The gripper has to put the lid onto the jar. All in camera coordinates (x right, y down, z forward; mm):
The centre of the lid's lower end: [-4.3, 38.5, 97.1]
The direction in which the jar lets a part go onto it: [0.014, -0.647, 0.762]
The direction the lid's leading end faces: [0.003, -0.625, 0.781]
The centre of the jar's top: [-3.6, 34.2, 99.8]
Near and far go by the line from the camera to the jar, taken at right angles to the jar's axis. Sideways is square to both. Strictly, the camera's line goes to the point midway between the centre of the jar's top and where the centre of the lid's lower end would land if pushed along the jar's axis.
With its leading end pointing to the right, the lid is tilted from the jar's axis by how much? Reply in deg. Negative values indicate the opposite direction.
-1
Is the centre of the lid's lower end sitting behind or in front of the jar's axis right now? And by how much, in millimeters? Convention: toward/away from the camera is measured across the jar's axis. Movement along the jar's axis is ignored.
behind, 2 mm
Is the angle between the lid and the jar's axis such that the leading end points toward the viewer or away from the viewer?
away
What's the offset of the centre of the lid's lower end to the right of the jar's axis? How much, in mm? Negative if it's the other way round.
-1
